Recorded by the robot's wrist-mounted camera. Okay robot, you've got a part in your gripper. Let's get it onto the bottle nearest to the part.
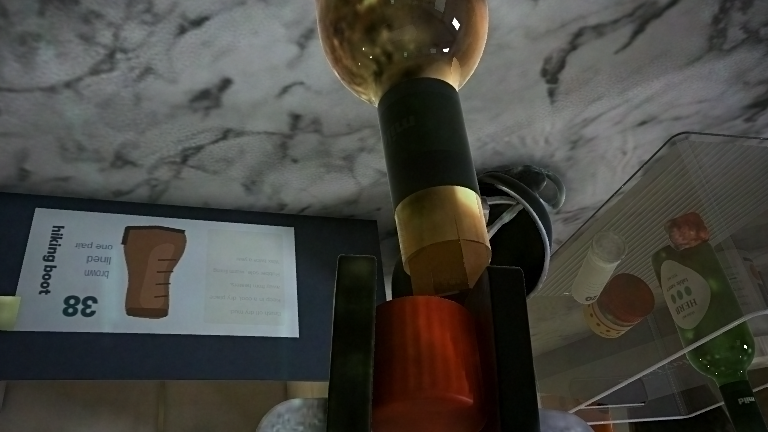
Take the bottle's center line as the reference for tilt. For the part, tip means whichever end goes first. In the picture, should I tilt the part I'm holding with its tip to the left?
Yes
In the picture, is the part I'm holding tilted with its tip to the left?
No
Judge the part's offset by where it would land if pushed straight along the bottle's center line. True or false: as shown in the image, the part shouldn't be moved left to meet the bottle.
True
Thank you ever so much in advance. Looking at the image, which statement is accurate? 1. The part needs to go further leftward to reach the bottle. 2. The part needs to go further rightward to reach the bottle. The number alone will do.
2
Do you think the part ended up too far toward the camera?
Yes
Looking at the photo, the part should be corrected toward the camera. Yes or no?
No
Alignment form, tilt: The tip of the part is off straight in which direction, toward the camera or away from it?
The tip is off straight by 10.7° away from the camera.
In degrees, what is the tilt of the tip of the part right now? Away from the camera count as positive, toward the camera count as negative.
+10.7°
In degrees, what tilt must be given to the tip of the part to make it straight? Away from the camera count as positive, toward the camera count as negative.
-10.7°
